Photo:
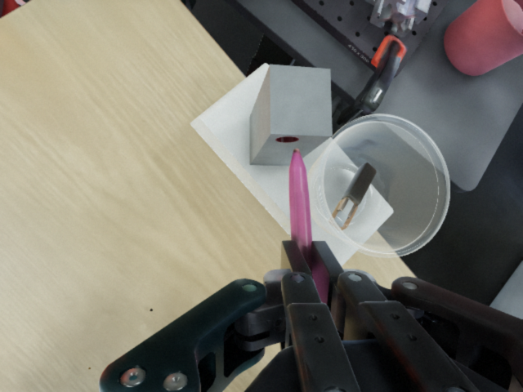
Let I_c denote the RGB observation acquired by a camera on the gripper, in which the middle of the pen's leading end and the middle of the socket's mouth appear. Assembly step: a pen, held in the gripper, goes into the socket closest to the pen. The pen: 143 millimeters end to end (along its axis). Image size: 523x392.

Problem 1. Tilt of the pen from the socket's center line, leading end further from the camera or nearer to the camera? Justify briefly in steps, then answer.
If it were straight, the pen would be seen about 76° from end-on
It's seen about 61° from end-on
Its back end leans 76 - 61 = 15° nearer to the camera, so its leading end points further from the camera
=> Further

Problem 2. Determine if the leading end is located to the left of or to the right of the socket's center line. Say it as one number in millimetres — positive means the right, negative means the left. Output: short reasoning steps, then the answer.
Leading end at (296, 148), socket at (287, 139)
Gap along the axis ≈ 5.7 mm
Pushed straight in, it lands at (296, 139)
Its miss has a component of 8.9 px to the right
Scale that way ≈ 1.73 px/mm
Offset = 8.9 / 1.73 = 5.1 mm
=> 5.1

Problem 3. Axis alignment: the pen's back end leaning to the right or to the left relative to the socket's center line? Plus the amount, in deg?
2° right
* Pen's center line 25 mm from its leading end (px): (298, 189)
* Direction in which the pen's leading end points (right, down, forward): [-0.01, -0.93, 0.36]
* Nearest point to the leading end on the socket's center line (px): (287, 149)
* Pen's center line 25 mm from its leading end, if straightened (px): (297, 192)
